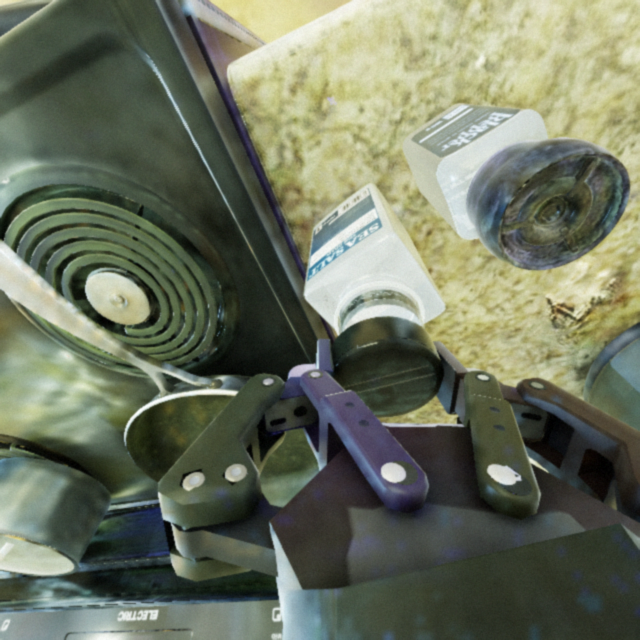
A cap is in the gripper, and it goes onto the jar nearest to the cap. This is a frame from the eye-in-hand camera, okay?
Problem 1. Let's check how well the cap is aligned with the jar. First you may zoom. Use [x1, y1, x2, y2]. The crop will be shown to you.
[300, 270, 470, 440]
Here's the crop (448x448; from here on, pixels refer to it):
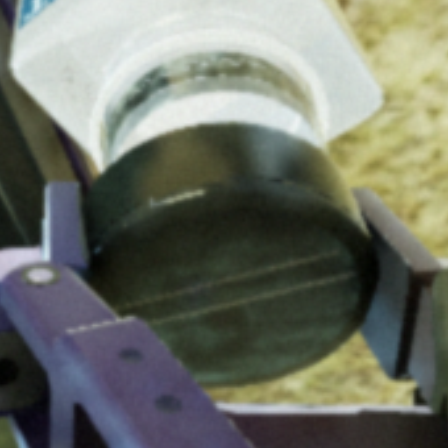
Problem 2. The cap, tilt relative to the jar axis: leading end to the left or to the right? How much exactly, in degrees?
left, 1°
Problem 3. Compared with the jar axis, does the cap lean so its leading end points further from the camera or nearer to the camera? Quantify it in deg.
nearer, 1°
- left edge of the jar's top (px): (107, 196)
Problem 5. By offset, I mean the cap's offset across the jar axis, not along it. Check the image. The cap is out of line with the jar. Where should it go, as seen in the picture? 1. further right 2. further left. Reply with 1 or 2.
1
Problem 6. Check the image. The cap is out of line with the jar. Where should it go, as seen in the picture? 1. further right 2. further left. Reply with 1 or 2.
1
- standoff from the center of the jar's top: 17.8 mm
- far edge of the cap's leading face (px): (229, 315)
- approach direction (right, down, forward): [0.03, -0.60, 0.80]
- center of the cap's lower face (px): (212, 228)
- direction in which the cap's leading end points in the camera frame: [0.02, -0.61, 0.80]
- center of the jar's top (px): (216, 177)
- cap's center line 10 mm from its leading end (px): (219, 265)
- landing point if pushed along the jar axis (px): (202, 171)
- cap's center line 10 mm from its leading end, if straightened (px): (219, 264)
